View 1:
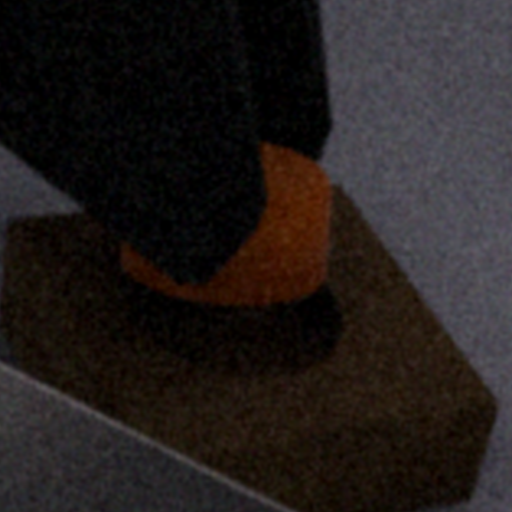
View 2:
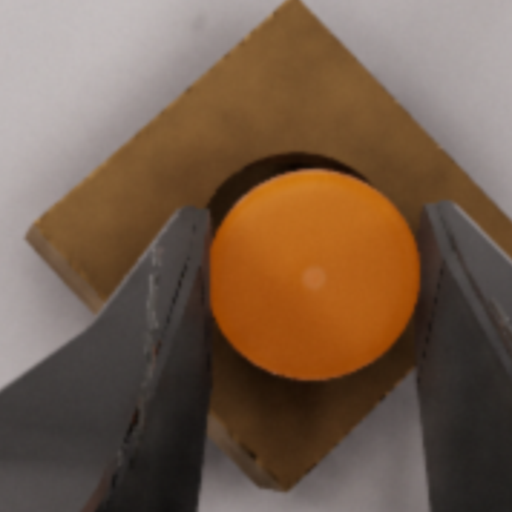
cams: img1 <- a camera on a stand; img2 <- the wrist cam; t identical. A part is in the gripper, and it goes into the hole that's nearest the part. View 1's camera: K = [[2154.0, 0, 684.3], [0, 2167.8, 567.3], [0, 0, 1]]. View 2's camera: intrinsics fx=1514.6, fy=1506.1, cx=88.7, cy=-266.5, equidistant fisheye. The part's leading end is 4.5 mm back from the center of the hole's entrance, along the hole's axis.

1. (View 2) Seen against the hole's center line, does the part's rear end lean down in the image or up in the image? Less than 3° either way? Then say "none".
down
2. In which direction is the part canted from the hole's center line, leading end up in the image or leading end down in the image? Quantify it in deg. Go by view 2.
up, 4°
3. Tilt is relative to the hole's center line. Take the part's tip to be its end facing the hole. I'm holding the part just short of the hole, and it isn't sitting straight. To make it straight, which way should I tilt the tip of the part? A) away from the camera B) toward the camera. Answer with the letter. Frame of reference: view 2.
B
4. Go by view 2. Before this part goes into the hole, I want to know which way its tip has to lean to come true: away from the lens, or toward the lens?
Toward the lens
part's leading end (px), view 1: [224, 267]
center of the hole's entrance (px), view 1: [235, 305]
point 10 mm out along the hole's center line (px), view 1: [249, 229]
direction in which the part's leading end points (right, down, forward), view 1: [-0.15, 0.88, 0.46]
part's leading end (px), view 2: [312, 269]
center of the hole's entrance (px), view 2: [299, 256]
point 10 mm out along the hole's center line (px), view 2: [323, 246]
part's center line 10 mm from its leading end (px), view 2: [313, 276]
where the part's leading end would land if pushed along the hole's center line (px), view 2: [301, 273]
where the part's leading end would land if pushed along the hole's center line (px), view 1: [218, 300]
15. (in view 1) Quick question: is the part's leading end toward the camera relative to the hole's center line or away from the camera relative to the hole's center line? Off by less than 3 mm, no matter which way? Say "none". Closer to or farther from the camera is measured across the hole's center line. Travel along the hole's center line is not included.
none
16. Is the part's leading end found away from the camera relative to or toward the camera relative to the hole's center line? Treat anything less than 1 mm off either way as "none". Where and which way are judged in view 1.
none
